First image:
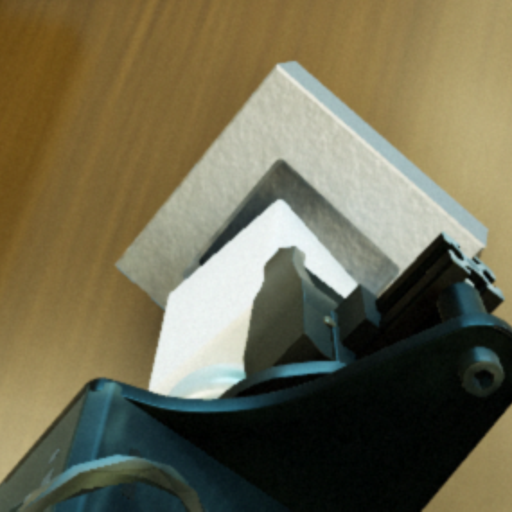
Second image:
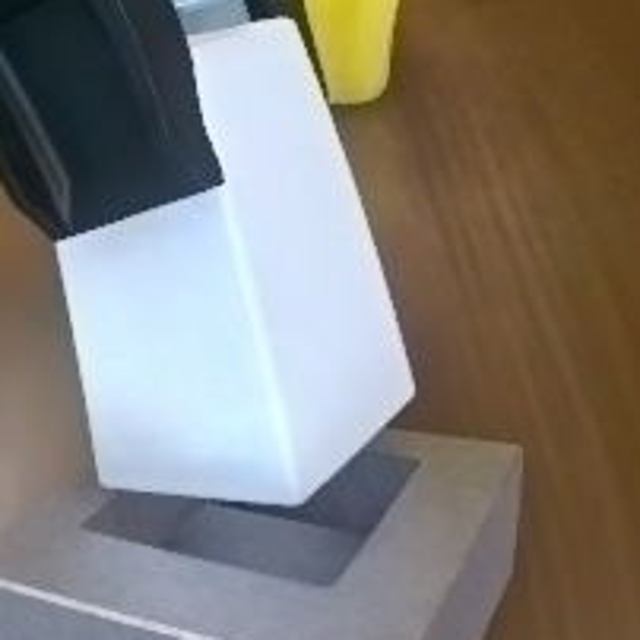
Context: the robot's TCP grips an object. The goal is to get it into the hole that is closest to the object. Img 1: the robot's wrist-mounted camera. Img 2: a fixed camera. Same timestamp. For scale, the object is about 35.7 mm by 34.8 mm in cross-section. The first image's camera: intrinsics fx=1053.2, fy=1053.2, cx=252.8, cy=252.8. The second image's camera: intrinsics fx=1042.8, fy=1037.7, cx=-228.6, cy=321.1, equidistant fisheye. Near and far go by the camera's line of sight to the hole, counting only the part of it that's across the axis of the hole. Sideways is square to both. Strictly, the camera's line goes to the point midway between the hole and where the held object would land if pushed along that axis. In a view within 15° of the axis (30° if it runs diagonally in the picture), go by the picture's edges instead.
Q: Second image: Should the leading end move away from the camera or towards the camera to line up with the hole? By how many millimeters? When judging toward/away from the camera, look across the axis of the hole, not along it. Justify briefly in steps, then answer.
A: The second image: leading end at (261, 443), hole at (258, 494)
The first image: leading end at (274, 303), hole at (288, 272)
Let g be the gap along the axis, d the offset away from the second image's camera, and s the offset to the right in the second image
s ≈ 0.6 mm
In the second image it looks 7.0 mm out along the axis: 0.89 g + 0.45 d = 7.0
In the first image it looks 7.3 mm out along the axis: 0.3 g + 0.86 d + 0.42 s = 7.3
Solving: g = 4.5 mm, d = 6.6 mm
So: 6.6 mm towards
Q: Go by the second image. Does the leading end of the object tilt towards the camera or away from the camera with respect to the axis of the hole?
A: towards
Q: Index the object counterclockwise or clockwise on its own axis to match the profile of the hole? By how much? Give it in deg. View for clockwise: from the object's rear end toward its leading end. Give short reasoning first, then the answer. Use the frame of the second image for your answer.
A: Across its leading end, its midline runs from (168, 440) to (367, 446)
Matched to the hole, that would run from (159, 447) to (374, 438)
So it's rolled about 8° clockwise
So: 8° counterclockwise
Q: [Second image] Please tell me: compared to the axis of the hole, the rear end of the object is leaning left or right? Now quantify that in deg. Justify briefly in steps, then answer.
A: Leading end at (261, 443)
30 mm back along its center line: (211, 237)
If it were straight, that would be at (249, 233)
The difference has a component of 39.1 px left
At about 7.37 px/mm, that's 39.1 / 7.37 = 5.3 mm
Its rear end leans asin(5.3 / 30) = 10° that way, so its leading end points right
So: 10° left
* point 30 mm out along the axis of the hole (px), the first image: (257, 306)
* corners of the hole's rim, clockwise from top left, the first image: (279, 156), (405, 267), (296, 384), (177, 277)
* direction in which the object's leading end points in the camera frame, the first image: [0.08, -0.30, 0.95]
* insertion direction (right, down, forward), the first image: [0.23, -0.21, 0.95]
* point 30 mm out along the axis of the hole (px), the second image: (248, 280)
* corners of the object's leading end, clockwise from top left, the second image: (93, 492), (232, 395), (421, 393), (300, 510)
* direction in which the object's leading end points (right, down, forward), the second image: [0.32, 0.94, 0.11]
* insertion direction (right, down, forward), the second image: [0.19, 0.95, 0.24]
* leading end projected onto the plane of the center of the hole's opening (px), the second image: (262, 473)
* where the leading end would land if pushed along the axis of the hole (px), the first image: (278, 298)
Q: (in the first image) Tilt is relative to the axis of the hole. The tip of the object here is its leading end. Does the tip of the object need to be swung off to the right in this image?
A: Yes.
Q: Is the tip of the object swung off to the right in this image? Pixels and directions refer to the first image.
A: No.
